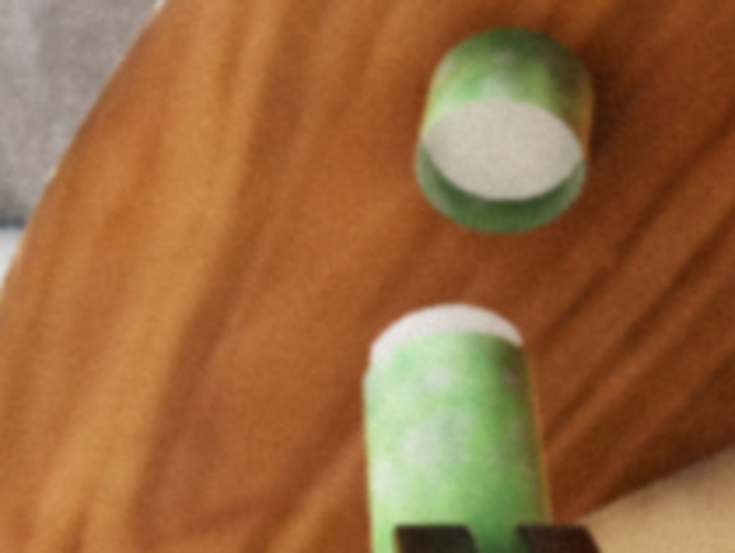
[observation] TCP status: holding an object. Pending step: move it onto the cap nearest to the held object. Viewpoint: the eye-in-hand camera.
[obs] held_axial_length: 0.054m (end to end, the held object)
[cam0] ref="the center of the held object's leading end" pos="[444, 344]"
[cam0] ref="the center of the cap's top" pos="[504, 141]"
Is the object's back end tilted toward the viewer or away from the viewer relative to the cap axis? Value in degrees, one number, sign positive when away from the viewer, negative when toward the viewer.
9.8

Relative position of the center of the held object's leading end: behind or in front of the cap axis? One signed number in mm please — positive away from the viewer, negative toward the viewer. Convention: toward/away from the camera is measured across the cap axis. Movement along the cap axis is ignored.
12.3

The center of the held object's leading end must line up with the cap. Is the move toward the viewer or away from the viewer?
toward

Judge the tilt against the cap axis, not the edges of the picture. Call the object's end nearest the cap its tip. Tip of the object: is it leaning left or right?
Left.

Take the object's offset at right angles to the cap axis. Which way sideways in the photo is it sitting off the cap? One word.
left

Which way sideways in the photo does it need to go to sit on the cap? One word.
right
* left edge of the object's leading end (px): [369, 346]
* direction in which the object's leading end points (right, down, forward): [-0.01, -0.86, 0.51]
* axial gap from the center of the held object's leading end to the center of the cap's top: 20.1 mm
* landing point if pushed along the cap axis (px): [465, 223]
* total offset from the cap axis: 12.6 mm
